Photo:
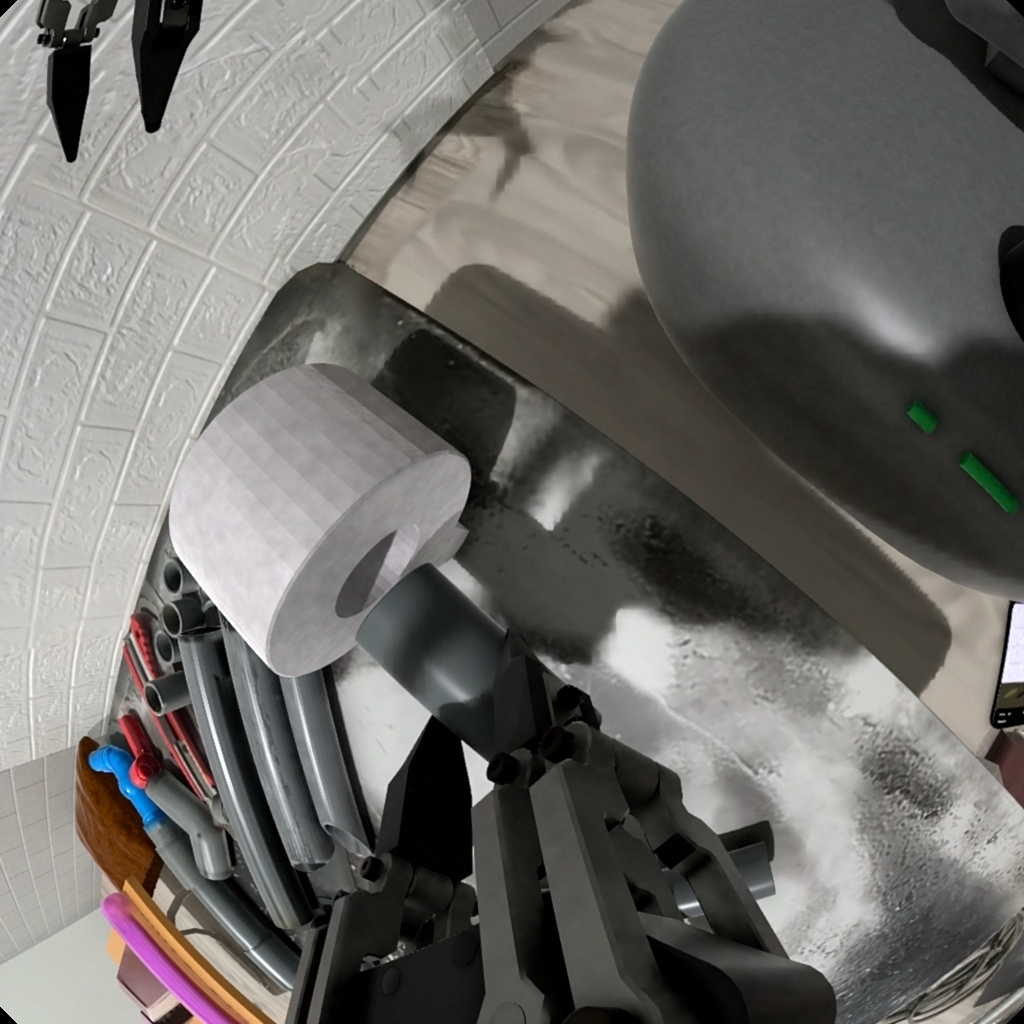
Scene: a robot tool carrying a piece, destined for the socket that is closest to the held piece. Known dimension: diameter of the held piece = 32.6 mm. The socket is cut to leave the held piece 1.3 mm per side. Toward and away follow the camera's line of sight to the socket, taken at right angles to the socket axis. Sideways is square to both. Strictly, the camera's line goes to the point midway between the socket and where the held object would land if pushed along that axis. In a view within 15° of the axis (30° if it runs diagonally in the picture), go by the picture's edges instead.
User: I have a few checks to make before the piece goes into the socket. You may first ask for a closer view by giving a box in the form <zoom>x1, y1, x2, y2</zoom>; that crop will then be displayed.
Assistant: <zoom>280, 480, 590, 790</zoom>
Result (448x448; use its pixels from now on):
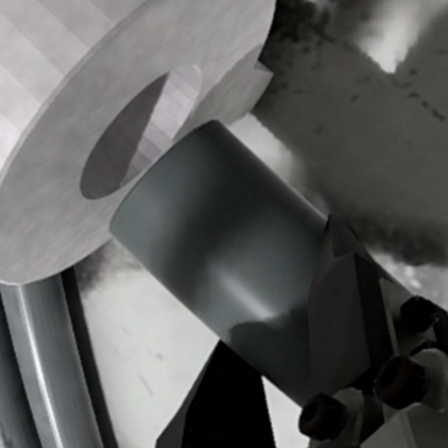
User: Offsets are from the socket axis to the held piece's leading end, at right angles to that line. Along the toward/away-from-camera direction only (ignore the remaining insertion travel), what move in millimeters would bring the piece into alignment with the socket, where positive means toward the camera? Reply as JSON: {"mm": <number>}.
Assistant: {"mm": 5}
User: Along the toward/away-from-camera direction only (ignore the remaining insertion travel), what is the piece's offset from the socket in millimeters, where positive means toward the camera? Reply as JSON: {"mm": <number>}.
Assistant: {"mm": -5}
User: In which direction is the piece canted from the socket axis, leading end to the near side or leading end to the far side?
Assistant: Near side
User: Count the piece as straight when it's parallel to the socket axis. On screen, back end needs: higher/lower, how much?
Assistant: Higher, 2°
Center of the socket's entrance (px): [143, 134]
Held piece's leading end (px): [163, 176]
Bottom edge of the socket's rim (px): [86, 198]
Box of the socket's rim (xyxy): [79, 64, 201, 199]
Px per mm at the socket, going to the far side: 1.6
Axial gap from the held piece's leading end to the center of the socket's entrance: 8 mm
